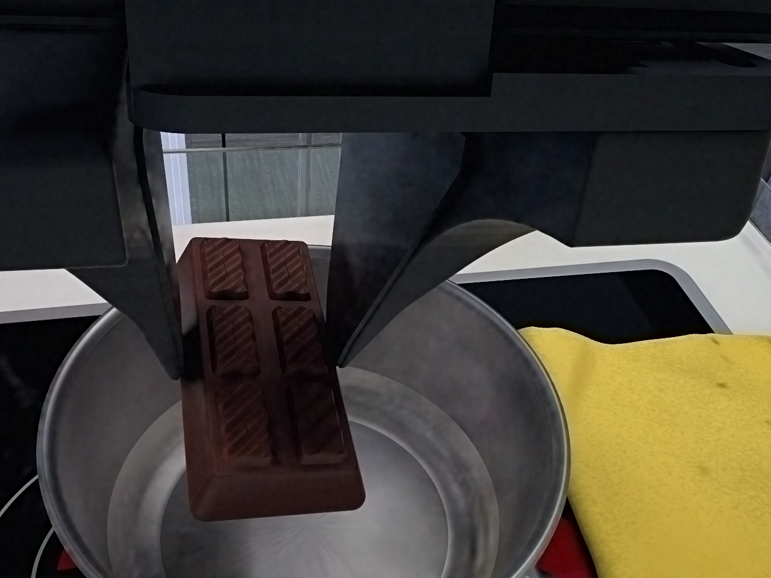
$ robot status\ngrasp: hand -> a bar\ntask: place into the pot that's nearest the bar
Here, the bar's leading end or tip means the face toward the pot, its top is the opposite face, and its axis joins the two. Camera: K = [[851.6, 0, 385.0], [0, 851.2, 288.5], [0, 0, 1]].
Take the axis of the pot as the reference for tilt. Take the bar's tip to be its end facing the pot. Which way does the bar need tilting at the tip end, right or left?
Right

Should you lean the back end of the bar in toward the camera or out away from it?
away

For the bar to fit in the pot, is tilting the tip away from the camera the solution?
No

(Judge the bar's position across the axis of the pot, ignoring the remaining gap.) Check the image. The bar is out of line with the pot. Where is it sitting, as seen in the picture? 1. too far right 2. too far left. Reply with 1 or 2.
2

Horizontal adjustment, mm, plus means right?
11.6 mm

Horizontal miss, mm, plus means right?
-11.6 mm

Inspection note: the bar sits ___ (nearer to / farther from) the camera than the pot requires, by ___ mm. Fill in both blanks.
Farther from, 1.5 mm
